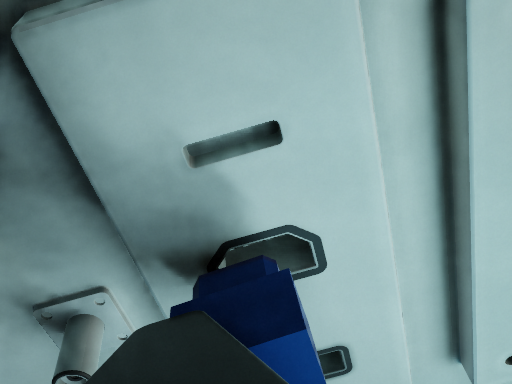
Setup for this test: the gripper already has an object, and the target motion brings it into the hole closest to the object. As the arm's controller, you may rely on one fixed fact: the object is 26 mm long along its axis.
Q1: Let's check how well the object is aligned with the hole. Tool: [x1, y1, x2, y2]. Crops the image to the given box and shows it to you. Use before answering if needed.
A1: [110, 134, 360, 384]
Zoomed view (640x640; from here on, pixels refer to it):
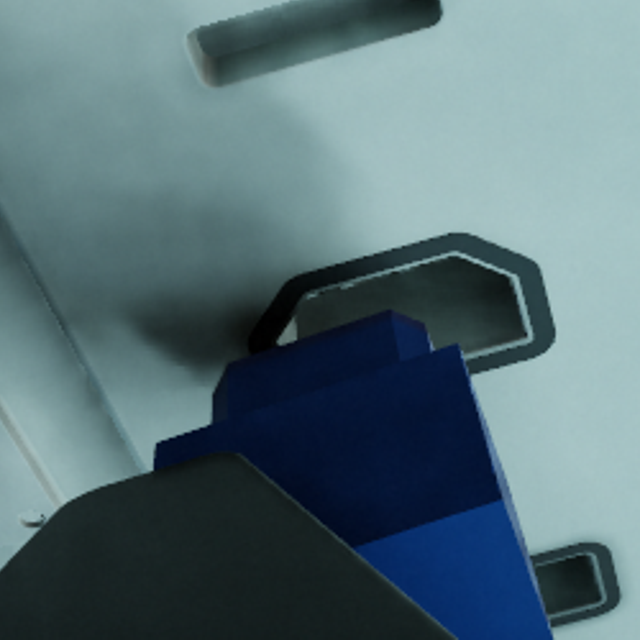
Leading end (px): [326, 379]
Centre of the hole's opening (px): [397, 324]
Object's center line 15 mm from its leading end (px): [340, 509]
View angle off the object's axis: 33 degrees
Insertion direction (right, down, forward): [-0.11, -0.56, 0.82]
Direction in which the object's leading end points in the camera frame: [-0.09, -0.40, 0.91]
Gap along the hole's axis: 4.5 mm
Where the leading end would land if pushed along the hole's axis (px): [321, 338]
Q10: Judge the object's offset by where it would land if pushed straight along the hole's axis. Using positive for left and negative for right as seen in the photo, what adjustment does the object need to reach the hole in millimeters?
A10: -6.0 mm
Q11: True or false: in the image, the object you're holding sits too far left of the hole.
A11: True
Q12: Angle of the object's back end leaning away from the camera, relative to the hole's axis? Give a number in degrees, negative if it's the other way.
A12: -11
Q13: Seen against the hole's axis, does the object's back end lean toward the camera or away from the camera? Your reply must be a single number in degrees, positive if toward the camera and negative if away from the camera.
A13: 11
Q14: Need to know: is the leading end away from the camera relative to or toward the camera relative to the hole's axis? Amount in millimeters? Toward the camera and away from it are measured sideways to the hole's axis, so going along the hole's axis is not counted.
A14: Away, 0.2 mm
